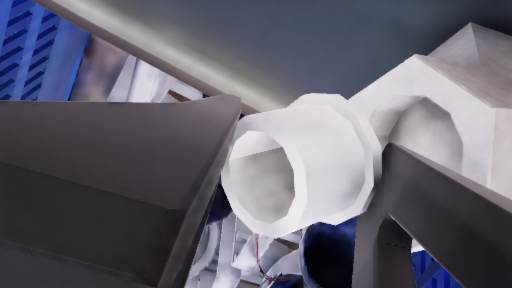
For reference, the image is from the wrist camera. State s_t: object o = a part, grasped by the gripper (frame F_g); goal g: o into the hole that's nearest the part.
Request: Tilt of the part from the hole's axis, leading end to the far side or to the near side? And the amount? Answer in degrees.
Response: Far side, 1 degree

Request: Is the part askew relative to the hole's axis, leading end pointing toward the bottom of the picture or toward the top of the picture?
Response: Up

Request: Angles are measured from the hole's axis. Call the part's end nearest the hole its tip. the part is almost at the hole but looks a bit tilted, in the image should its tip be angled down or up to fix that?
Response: its tip should be angled down.

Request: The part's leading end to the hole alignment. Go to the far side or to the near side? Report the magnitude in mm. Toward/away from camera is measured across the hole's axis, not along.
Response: Near side, 3.1 mm

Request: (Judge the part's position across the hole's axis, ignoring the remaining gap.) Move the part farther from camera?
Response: No
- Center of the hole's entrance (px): (406, 155)
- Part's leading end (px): (328, 157)
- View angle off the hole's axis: 34 degrees
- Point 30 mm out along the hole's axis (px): (302, 158)
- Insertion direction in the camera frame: [0.75, -0.01, 0.67]
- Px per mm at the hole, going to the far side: 4.3
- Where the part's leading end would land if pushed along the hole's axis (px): (393, 155)
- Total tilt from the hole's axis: 10 degrees
